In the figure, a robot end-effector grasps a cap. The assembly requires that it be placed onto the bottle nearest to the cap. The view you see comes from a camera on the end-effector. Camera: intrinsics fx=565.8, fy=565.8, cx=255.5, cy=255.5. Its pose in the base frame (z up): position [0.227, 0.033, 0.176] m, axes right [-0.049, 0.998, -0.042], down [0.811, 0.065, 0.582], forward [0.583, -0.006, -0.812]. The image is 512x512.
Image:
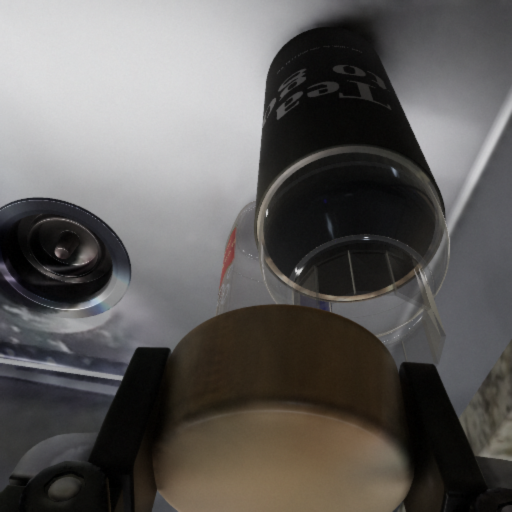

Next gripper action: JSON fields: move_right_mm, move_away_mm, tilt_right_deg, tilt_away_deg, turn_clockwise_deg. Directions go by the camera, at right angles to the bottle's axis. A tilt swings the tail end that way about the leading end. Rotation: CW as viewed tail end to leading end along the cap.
{"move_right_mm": 22.1, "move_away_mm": 25.8, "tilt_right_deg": 1, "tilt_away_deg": -4, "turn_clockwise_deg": 0}
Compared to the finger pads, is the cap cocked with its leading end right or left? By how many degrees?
0°
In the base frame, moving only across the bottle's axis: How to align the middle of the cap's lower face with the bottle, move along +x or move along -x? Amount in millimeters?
21 mm +x
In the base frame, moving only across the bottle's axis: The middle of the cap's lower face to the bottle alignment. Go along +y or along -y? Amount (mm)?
26 mm +y
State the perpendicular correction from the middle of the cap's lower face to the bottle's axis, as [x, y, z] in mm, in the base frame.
[21.3, 26.5, 0.0]
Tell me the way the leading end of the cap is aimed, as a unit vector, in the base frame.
[-0.06, 0.01, -1.00]
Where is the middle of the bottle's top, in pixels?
[367, 348]
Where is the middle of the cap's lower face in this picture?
[281, 385]
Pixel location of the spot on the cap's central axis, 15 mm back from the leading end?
[279, 446]
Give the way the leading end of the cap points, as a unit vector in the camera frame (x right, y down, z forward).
[0.05, -0.63, 0.77]
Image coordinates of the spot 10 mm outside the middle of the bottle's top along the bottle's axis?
[372, 374]
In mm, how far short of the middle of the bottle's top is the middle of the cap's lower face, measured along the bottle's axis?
35 mm
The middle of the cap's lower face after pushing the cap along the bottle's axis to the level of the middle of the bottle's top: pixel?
[282, 285]
